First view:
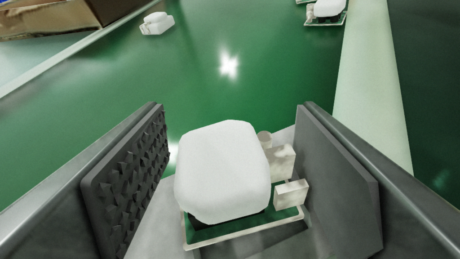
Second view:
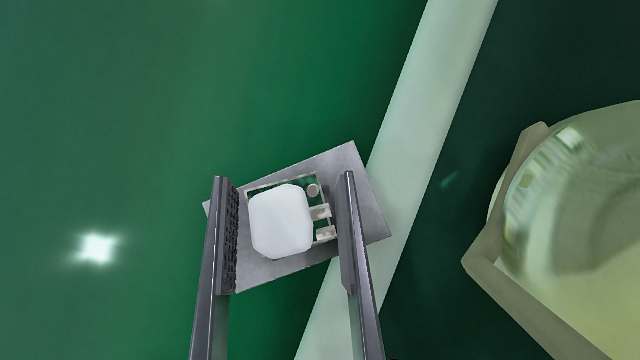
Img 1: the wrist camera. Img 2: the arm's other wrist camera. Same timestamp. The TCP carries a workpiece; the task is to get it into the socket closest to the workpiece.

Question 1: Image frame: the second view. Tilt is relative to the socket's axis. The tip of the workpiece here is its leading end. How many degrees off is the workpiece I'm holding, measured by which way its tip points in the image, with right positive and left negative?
-6°
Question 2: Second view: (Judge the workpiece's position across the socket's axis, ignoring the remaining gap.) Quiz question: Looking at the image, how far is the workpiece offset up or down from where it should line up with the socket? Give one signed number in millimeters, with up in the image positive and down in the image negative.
+3 mm
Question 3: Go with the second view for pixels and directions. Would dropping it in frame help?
Yes
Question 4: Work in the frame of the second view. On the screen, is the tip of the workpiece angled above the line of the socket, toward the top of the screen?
Yes
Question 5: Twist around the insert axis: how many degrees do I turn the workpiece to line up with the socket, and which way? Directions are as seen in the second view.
7°, counterclockwise
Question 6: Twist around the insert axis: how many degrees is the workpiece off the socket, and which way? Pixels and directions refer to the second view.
7°, clockwise
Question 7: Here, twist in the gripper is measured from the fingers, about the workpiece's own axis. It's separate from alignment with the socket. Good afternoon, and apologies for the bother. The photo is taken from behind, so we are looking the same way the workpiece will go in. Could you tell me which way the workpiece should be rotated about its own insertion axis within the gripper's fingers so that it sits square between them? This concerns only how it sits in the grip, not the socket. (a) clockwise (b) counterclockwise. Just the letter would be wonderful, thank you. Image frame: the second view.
a
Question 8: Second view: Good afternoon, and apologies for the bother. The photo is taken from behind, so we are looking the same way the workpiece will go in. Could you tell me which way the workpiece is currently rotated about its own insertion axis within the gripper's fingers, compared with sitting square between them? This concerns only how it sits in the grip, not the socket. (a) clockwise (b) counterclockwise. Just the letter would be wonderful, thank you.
b
